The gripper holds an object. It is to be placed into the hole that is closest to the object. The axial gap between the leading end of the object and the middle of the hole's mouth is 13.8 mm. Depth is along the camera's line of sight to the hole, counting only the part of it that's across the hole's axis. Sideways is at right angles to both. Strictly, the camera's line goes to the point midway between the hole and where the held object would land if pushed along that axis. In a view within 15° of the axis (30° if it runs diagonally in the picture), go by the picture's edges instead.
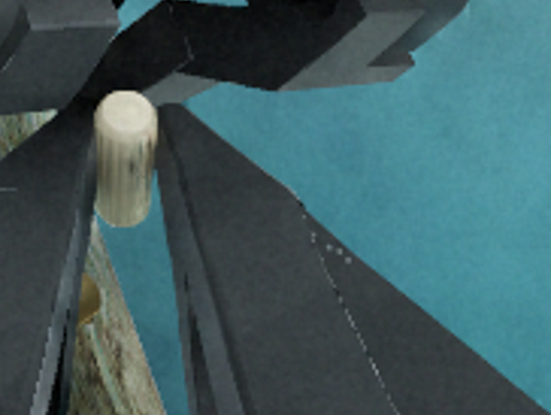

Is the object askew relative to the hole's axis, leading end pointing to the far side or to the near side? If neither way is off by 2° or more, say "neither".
far side

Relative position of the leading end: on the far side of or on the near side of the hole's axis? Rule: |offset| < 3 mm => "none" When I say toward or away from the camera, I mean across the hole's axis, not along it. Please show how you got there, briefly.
Leading end at (122, 208), hole at (77, 296)
Gap along the axis ≈ 13.8 mm
Pushed straight in, it lands at (78, 248)
Its miss has a component of 31.7 px to the far side
Scale that way ≈ 5.59 px/mm
Offset = 31.7 / 5.59 = 5.7 mm
Answer: far side

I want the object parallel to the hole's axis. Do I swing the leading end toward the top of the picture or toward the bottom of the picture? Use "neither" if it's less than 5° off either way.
up

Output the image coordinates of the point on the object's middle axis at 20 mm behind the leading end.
(125, 130)

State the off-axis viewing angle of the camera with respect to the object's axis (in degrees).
29°

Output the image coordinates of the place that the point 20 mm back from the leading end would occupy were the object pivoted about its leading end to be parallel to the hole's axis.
(194, 140)
